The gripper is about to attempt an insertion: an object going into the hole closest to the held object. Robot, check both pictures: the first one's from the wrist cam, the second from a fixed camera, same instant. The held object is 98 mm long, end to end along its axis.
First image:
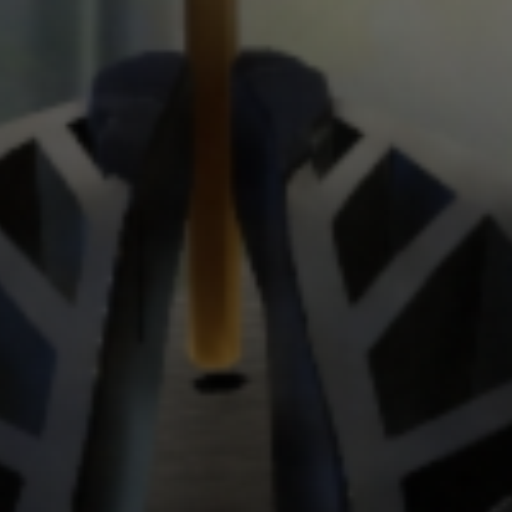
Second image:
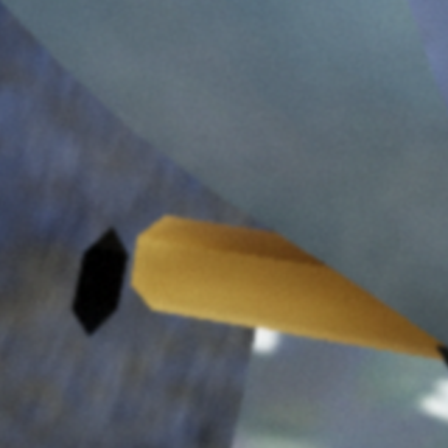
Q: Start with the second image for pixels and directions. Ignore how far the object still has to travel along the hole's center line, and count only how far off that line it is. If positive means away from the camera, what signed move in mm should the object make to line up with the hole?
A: +1.2 mm

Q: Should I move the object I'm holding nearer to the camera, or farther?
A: I should move it farther.

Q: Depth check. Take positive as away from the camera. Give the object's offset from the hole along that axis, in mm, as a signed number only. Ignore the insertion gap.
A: -1.2

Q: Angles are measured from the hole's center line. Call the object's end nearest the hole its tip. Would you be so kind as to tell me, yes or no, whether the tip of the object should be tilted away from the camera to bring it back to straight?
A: No

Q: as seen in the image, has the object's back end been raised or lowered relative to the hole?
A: it's been raised.

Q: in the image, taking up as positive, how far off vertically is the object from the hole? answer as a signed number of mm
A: +1.7 mm

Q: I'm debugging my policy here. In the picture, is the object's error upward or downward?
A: Upward
